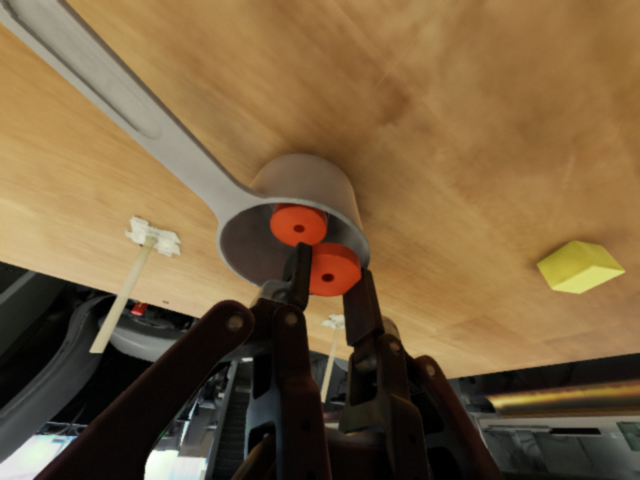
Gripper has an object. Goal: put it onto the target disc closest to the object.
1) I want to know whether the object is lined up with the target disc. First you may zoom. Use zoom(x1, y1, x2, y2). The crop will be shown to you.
zoom(210, 130, 430, 350)
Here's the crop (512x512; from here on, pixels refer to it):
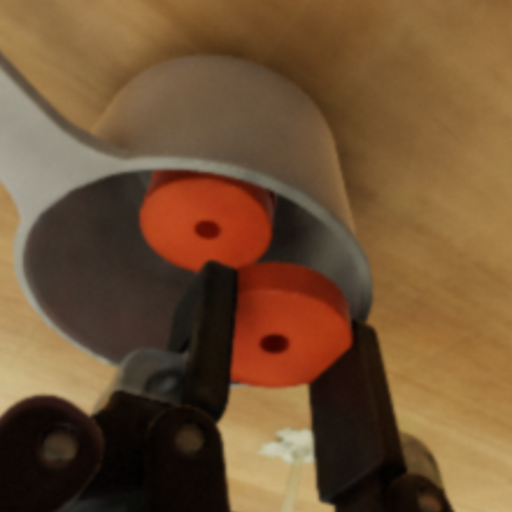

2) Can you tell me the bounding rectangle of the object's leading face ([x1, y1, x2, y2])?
[199, 259, 347, 357]

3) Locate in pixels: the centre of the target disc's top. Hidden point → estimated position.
(205, 231)

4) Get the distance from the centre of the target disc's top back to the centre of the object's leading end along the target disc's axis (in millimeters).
24.9

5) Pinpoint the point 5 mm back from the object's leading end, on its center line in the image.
(273, 329)

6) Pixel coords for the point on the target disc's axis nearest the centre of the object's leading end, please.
(193, 301)

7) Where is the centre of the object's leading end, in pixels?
(273, 313)

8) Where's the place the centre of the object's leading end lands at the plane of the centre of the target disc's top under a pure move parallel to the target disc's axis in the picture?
(276, 243)

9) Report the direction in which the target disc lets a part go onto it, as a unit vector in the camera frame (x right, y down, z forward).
[0.06, -0.73, 0.68]

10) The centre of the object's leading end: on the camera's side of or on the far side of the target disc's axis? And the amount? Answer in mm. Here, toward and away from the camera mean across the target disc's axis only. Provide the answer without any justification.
1.6 mm to the far side

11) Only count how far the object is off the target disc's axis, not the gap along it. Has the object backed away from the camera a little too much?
Yes

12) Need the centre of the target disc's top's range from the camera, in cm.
14.3 cm
